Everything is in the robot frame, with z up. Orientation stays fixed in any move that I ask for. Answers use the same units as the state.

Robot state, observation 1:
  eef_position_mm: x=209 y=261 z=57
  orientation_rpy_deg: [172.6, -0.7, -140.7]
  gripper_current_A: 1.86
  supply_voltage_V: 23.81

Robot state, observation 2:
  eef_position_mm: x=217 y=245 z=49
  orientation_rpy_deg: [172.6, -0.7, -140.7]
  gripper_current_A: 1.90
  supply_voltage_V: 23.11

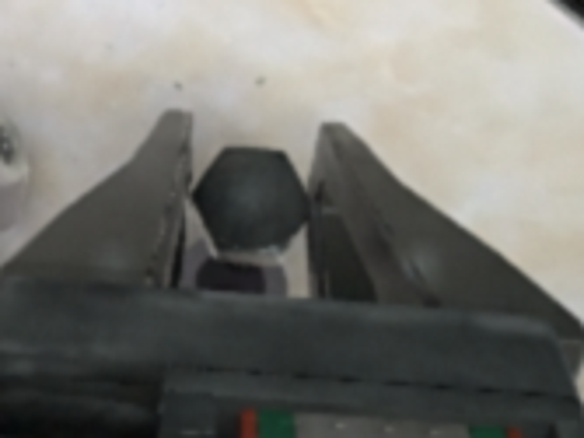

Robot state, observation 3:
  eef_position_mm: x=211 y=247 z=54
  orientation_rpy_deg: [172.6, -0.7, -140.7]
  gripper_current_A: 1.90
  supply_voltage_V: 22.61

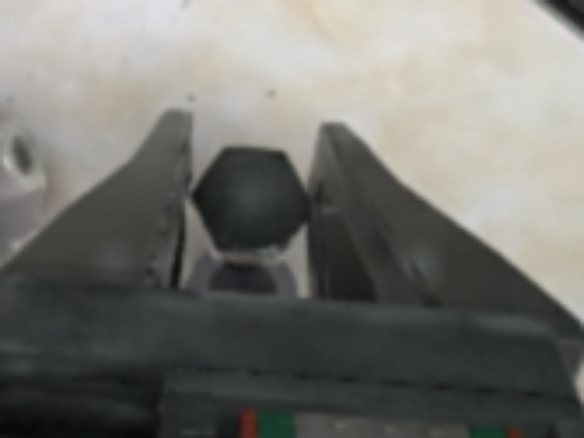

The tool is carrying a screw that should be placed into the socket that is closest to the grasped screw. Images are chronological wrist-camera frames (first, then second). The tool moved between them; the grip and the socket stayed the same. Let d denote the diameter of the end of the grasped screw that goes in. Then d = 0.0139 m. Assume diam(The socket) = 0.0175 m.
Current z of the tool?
54 mm
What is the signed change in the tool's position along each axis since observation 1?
x=2 y=-14 z=-3
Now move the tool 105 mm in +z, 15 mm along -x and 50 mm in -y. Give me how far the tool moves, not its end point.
x=-15 y=-50 z=105
